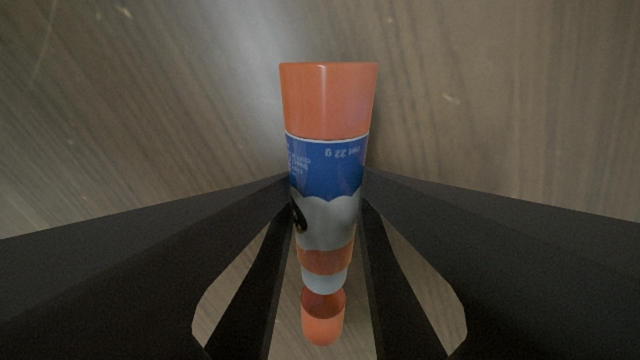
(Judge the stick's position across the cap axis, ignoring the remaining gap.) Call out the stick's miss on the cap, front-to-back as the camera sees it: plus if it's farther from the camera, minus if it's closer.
-3.4 mm
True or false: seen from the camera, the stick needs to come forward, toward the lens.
False
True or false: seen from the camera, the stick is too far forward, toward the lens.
True
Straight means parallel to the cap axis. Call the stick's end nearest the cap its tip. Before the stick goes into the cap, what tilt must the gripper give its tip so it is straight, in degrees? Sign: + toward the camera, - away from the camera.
+11°
